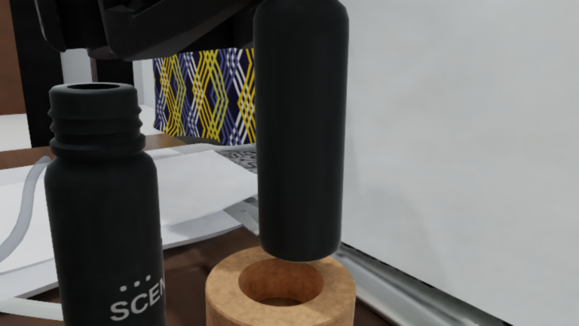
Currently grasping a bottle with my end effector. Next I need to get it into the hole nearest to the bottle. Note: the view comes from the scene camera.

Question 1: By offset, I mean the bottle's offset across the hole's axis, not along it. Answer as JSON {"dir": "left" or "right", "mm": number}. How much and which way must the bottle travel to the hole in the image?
{"dir": "left", "mm": 5.0}
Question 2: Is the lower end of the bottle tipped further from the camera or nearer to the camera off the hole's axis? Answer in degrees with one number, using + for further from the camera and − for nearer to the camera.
1
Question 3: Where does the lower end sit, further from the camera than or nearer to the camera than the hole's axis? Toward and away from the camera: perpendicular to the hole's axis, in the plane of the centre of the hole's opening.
Further
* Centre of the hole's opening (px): (281, 279)
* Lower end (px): (300, 244)
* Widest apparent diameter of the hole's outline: 86 px
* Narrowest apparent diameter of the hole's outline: 49 px
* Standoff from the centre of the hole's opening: 10.5 mm
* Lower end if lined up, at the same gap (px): (282, 247)
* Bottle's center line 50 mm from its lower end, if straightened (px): (308, 68)
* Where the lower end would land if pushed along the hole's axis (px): (298, 275)
